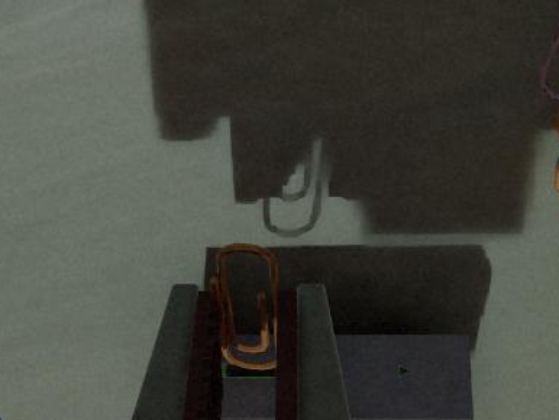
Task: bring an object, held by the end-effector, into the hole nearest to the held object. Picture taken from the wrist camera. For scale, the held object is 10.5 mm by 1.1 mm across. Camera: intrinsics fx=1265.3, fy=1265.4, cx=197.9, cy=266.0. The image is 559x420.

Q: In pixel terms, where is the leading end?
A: (254, 366)

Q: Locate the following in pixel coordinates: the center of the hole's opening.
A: (257, 370)

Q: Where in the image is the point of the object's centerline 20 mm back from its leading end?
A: (248, 321)

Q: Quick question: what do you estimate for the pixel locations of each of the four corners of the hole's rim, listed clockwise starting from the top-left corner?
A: (224, 364), (290, 364), (290, 376), (224, 376)

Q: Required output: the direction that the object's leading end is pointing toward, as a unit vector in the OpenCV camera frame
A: [0.08, 0.43, 0.90]

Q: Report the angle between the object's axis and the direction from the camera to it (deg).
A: 21

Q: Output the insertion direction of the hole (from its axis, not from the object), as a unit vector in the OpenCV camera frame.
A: [0.08, 0.36, 0.93]

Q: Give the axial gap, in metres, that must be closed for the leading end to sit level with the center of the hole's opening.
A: 0.0052 m

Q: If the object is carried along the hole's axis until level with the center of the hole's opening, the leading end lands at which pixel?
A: (255, 375)

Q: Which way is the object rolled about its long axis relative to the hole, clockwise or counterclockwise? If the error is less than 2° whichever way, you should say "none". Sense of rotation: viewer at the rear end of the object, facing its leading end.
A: Clockwise

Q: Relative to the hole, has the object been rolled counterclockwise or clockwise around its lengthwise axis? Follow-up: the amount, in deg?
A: 6° clockwise

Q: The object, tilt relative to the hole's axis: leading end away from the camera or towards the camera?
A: Towards

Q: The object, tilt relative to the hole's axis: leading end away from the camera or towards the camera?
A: Towards

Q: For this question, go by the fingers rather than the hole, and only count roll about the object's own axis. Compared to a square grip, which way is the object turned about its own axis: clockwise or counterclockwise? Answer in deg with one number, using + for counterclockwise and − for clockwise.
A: -7

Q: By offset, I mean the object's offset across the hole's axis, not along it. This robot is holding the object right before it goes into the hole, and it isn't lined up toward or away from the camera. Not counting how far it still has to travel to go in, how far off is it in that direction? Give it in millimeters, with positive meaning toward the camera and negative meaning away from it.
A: +0.8 mm

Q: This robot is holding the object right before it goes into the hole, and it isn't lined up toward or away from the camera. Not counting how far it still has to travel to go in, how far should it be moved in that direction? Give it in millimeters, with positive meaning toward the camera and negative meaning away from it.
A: -0.8 mm
